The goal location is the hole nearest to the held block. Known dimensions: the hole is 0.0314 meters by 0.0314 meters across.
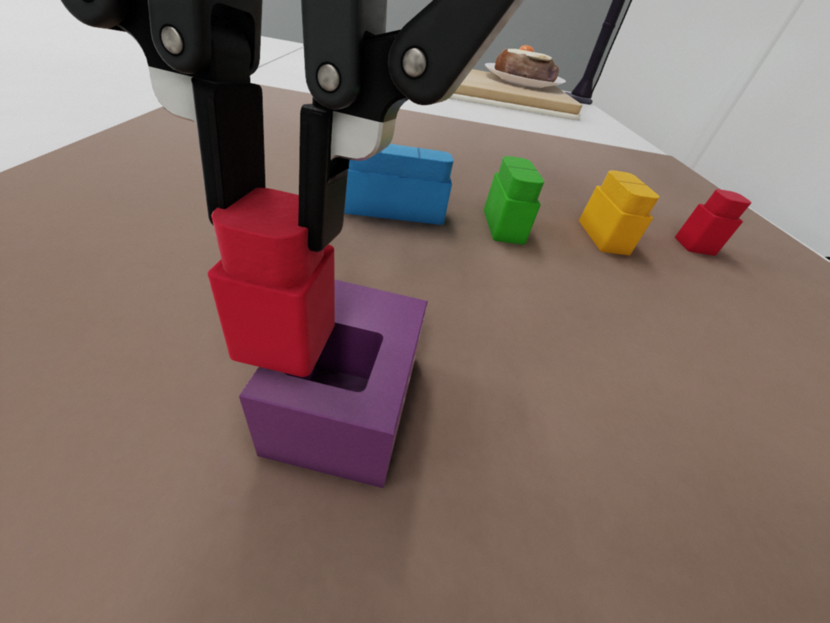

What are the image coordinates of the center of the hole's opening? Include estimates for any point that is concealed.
(336, 352)
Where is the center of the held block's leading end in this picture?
(285, 339)
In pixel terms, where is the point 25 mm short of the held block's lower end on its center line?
(279, 290)
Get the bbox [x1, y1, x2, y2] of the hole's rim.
[280, 317, 384, 393]
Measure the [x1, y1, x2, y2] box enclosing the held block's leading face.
[226, 305, 336, 379]
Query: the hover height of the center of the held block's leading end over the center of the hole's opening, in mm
2
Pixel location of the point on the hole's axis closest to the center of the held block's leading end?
(336, 349)
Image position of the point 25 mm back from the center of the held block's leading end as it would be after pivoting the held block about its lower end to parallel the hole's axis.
(279, 289)
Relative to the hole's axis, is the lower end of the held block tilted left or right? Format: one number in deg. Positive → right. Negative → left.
-1
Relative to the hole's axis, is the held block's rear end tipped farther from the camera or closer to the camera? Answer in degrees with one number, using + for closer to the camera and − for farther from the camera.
1
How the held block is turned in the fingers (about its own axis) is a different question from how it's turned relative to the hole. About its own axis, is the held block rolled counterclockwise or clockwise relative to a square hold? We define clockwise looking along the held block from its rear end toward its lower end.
counterclockwise
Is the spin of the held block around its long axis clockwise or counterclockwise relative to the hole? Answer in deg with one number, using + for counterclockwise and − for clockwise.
1
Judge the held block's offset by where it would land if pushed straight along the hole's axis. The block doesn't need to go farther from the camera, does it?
No, it doesn't.
